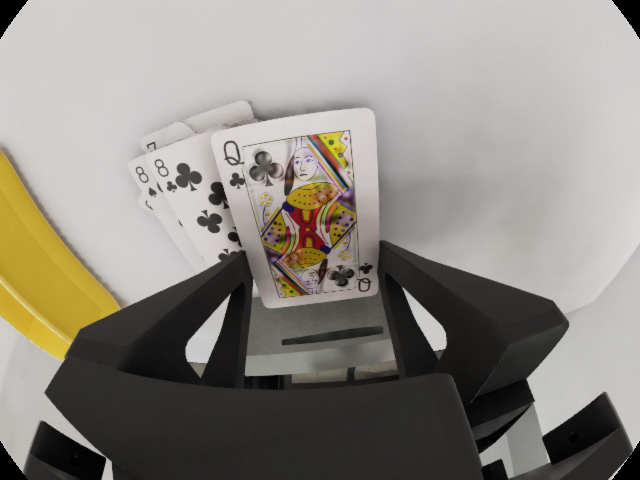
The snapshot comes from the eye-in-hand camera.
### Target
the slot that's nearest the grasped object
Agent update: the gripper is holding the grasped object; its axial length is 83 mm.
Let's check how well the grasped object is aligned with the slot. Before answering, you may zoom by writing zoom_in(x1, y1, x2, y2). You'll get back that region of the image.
zoom_in(160, 60, 490, 390)
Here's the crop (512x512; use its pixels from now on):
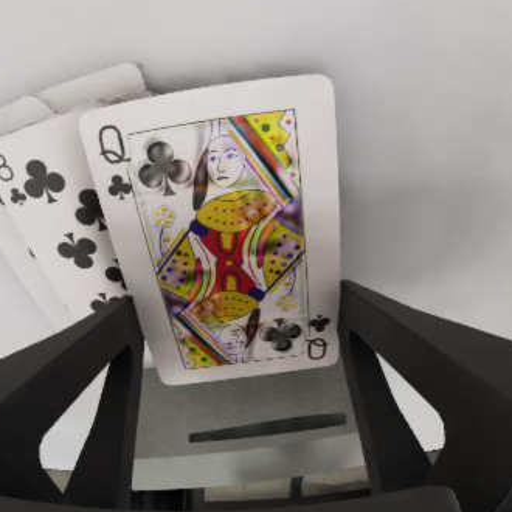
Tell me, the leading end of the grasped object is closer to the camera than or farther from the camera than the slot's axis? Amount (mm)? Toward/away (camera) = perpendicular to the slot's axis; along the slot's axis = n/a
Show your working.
Leading end at (250, 376), slot at (266, 428)
Gap along the axis ≈ 34.2 mm
Pushed straight in, it lands at (264, 423)
Its miss has a component of 5.2 px farther from the camera
Scale that way ≈ 2.36 px/mm
Offset = 5.2 / 2.36 = 2.2 mm
=> 2.2 mm farther
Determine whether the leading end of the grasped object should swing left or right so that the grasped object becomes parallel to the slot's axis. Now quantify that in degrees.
4° right
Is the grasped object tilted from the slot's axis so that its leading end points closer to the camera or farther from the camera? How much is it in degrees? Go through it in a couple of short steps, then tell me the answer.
Leading end at (250, 376)
50 mm back along its center line: (223, 231)
If it were straight, that would be at (213, 252)
The difference has a component of 20.2 px farther from the camera
At about 2.67 px/mm, that's 20.2 / 2.67 = 7.6 mm
Its rear end leans asin(7.6 / 50) = 9° that way, so its leading end points closer to the camera
=> 9° closer
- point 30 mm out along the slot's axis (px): (254, 388)
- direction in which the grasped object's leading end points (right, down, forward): [0.13, 0.82, 0.56]
